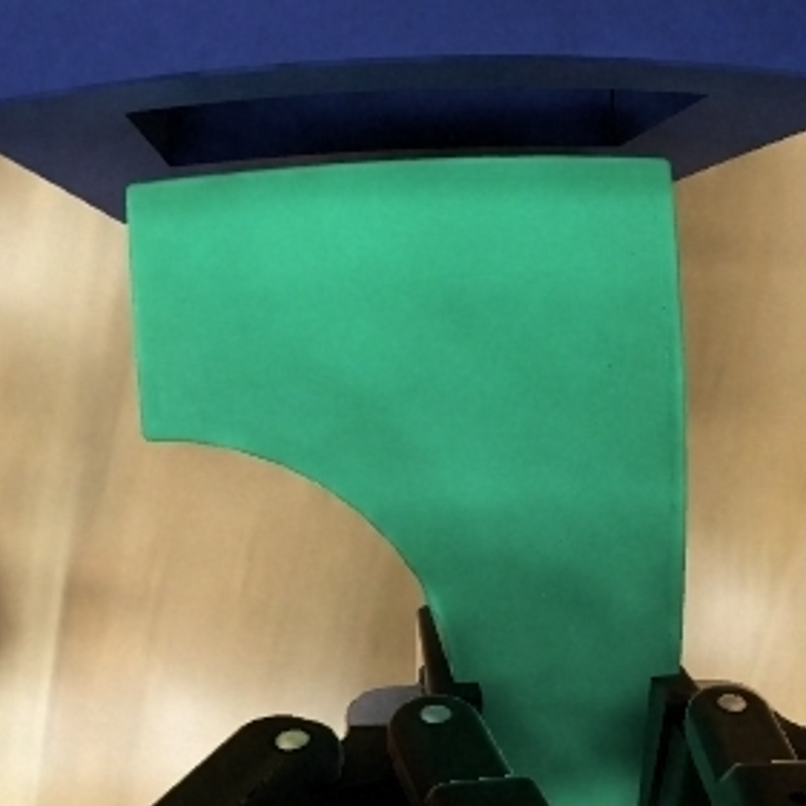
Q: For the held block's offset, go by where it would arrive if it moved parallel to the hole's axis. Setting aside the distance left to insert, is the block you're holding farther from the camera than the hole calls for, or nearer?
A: Farther
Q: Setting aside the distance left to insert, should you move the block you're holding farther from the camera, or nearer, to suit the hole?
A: Nearer
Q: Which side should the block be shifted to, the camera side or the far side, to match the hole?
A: The camera side, 4.0 mm.
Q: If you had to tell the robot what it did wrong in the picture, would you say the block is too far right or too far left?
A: I'd say it's too far left.
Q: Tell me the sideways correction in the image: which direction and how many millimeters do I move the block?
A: Right, 3.4 mm
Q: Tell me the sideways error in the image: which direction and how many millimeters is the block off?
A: Left, 3.4 mm
